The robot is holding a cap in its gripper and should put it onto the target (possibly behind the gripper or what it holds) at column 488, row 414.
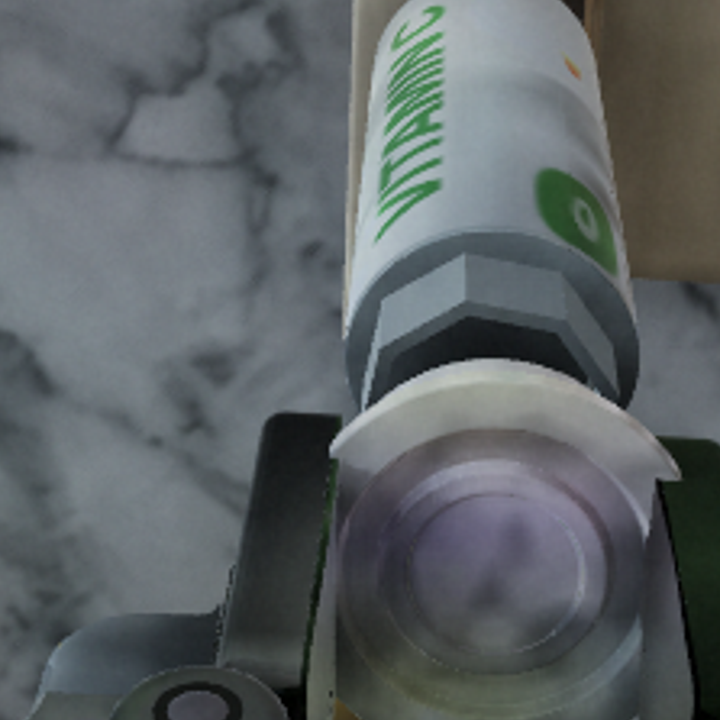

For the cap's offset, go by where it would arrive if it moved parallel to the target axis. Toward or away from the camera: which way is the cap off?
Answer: Away from the camera
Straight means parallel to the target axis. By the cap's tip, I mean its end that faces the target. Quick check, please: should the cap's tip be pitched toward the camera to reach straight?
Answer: Yes
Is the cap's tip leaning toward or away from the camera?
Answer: It's leaning away from the camera.
